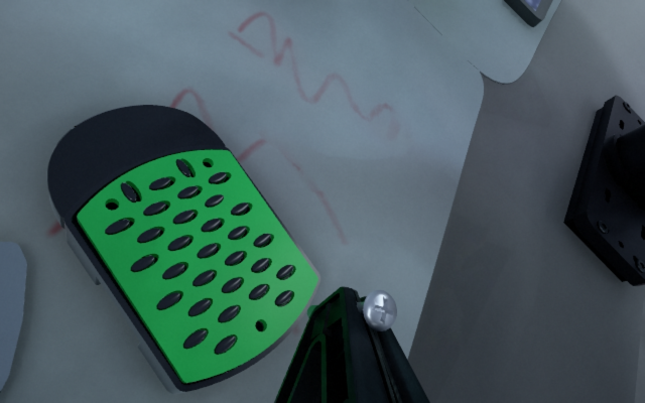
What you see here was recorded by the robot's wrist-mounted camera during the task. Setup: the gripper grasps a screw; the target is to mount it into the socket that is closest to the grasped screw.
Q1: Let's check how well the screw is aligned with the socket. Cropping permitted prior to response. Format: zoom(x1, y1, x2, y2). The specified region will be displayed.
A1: zoom(190, 203, 390, 403)
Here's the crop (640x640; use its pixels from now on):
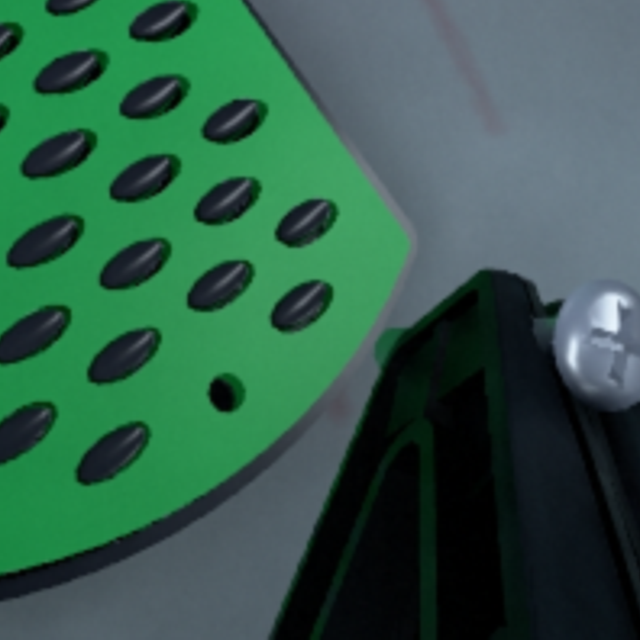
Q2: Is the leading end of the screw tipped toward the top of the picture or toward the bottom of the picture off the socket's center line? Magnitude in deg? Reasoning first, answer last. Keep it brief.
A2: Leading end at (395, 351)
30 mm back along its center line: (613, 344)
If it were straight, that would be at (604, 259)
The difference has a component of 79.5 px toward the bottom of the picture
At about 16.61 px/mm, that's 79.5 / 16.61 = 4.8 mm
Its back end leans asin(4.8 / 30) = 9° that way, so its leading end points toward the top of the picture
=> 9° up
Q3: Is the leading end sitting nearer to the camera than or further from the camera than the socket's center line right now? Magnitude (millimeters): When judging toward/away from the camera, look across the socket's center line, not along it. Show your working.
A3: Leading end at (395, 351), socket at (226, 392)
Gap along the axis ≈ 46.9 mm
Pushed straight in, it lands at (205, 434)
Its miss has a component of 35.3 px nearer to the camera
Scale that way ≈ 8.82 px/mm
Offset = 35.3 / 8.82 = 4.0 mm
=> 4.0 mm nearer
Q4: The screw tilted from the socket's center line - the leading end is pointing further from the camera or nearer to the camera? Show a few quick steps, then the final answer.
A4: Leading end at (395, 351)
30 mm back along its center line: (613, 344)
If it were straight, that would be at (604, 259)
The difference has a component of 24.8 px nearer to the camera
At about 12.82 px/mm, that's 24.8 / 12.82 = 1.9 mm
Its back end leans asin(1.9 / 30) = 4° that way, so its leading end points further from the camera
=> further
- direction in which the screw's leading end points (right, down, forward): [-0.46, 0.24, 0.85]
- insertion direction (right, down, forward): [-0.46, 0.41, 0.79]
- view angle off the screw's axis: 26°
